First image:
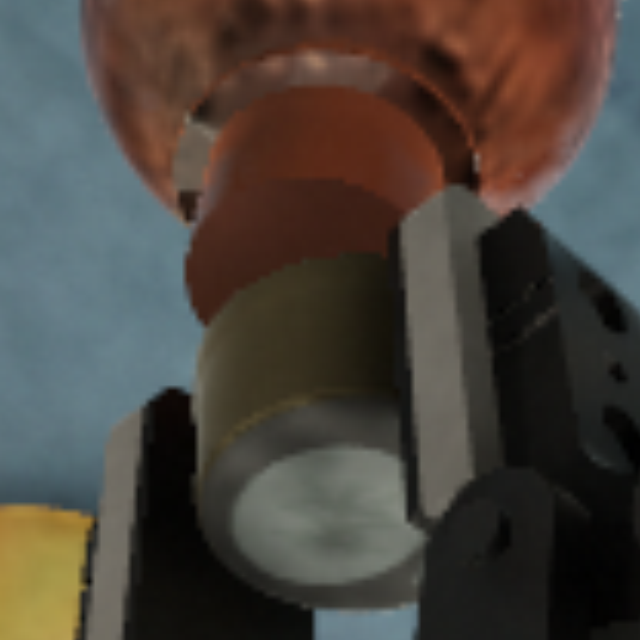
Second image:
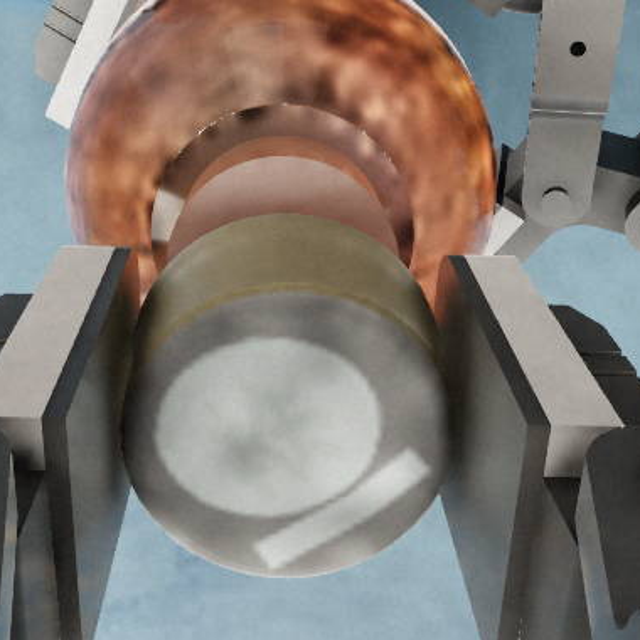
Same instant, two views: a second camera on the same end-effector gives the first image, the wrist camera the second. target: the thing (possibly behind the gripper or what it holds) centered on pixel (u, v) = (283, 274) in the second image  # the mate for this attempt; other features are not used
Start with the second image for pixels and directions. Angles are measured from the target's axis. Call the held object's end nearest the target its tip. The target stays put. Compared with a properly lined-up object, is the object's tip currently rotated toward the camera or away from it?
The tip is rotated 6° toward the camera.
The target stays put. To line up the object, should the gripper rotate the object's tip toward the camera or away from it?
Rotate the tip 6° away from the camera.
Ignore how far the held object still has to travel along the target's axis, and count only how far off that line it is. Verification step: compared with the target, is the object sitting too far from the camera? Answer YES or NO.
YES
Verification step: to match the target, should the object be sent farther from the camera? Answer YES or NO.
NO
